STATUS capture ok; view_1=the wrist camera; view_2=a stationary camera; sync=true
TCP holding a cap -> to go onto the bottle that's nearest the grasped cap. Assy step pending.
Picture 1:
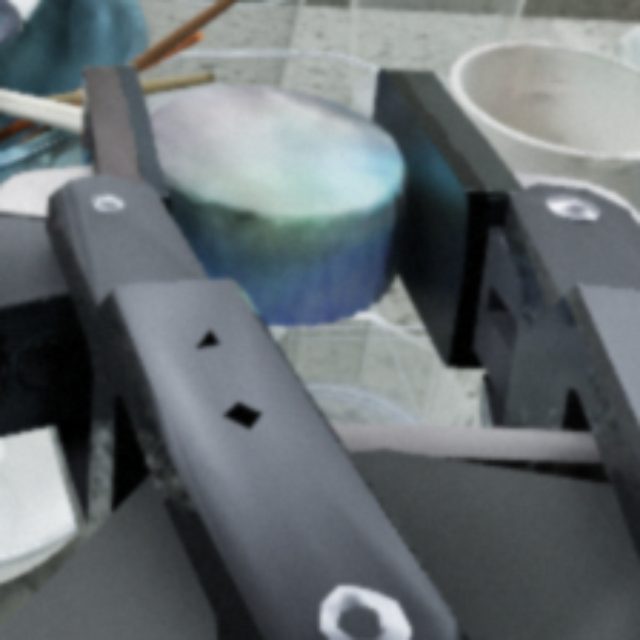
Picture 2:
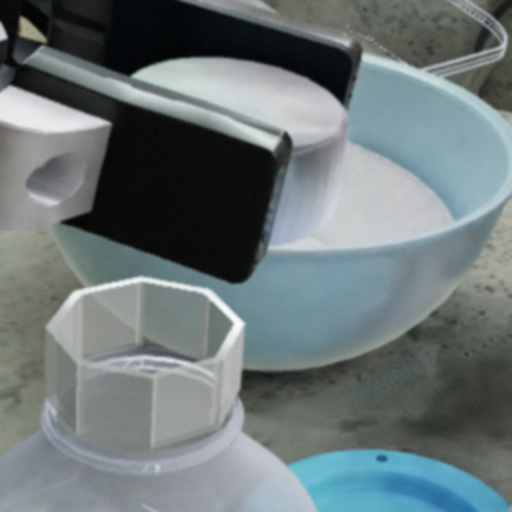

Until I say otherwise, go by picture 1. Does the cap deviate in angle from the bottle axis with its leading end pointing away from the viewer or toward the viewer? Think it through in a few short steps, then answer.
Leading end at (261, 245)
10 mm back along its center line: (268, 179)
If it were straight, that would be at (268, 182)
The difference has a component of 2.4 px away from the viewer
At about 4.5 px/mm, that's 2.4 / 4.5 = 0.5 mm
Its upper end leans asin(0.5 / 10) = 3° that way, so its leading end points toward the viewer
Answer: toward

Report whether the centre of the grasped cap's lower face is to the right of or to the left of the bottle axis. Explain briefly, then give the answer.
Leading end at (261, 245), bottle at (358, 381)
Gap along the axis ≈ 17.1 mm
Pushed straight on, it lands at (249, 345)
Its miss has a component of 113.7 px to the left
Scale that way ≈ 7.84 px/mm
Offset = 113.7 / 7.84 = 14.5 mm
Answer: left

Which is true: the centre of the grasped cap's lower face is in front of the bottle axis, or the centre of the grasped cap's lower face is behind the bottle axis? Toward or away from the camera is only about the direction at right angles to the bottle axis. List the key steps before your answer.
Picture 1: leading end at (261, 245), bottle at (358, 381)
Picture 2: leading end at (223, 192), bottle at (147, 325)
Let g be the gap along the axis, d the offset away from picture 1's camera, and s the offset to the right in picture 1
s ≈ -14.5 mm
In picture 1 it looks 13.6 mm out along the axis: 0.74 g + 0.67 d + 0.04 s = 13.6
In picture 2 it looks 20.0 mm out along the axis: 0.85 g - 0.31 d - 0.42 s = 20.0
Solving: g = 17.2 mm, d = 2.2 mm
Answer: behind

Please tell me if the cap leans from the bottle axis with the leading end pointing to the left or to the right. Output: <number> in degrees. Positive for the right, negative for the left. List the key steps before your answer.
Leading end at (261, 245)
10 mm back along its center line: (268, 179)
If it were straight, that would be at (268, 182)
The difference has a component of 0.9 px to the left
At about 8.12 px/mm, that's 0.9 / 8.12 = 0.1 mm
Its upper end leans asin(0.1 / 10) = 1° that way, so its leading end points to the right
Answer: 1
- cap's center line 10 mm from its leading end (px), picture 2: (230, 132)
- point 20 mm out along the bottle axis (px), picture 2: (151, 204)
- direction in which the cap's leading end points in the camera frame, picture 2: [-0.18, 0.87, 0.46]
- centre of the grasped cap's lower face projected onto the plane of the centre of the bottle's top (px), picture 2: (217, 291)
